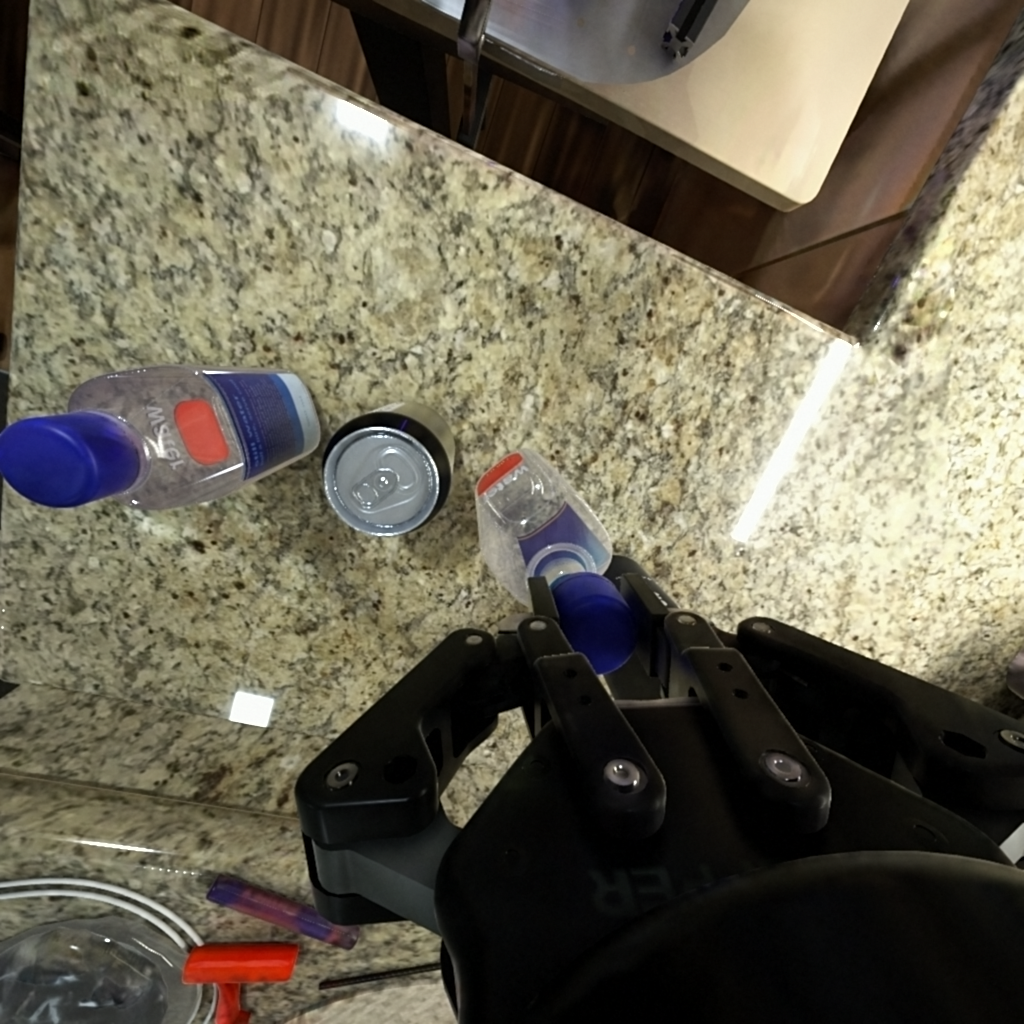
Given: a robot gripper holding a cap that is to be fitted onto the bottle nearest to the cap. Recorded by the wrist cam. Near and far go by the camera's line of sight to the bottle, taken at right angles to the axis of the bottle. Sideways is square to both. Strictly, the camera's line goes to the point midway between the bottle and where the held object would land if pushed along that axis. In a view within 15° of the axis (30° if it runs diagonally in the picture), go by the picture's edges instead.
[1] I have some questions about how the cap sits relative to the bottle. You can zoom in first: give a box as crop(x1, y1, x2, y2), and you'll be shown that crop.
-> crop(520, 530, 670, 680)
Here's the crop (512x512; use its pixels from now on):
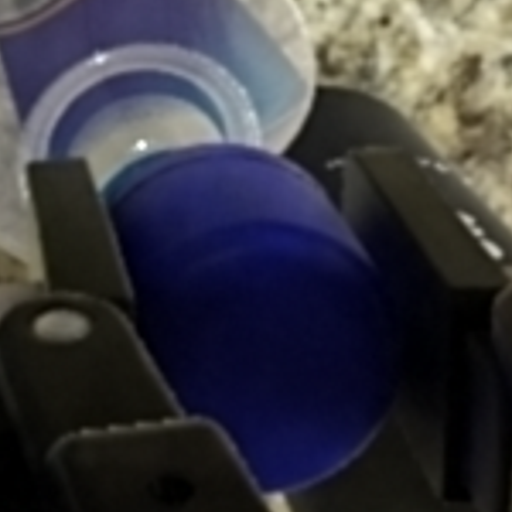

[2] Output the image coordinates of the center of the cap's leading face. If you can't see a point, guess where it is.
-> [212, 268]

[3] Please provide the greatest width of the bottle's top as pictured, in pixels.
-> 209

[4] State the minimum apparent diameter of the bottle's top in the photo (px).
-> 181

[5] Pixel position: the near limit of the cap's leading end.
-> [156, 155]

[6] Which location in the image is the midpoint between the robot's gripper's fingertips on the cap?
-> [207, 230]

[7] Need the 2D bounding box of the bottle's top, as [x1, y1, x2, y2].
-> [71, 134, 275, 320]

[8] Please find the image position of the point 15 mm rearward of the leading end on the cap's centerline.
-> [242, 332]

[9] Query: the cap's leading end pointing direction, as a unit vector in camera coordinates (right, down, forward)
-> [-0.05, -0.22, 0.97]

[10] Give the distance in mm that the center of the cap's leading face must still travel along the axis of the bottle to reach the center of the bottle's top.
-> 11.8 mm

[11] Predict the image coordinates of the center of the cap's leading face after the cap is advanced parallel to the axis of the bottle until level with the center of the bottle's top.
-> [186, 218]

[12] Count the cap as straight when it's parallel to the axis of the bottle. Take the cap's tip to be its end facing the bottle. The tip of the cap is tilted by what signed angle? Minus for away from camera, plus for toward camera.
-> -6°

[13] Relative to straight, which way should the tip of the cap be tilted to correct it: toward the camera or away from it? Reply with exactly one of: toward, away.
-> toward

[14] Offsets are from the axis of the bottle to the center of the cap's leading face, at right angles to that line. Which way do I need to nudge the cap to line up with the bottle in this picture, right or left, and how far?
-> Left, 2.0 mm

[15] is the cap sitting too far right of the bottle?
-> yes
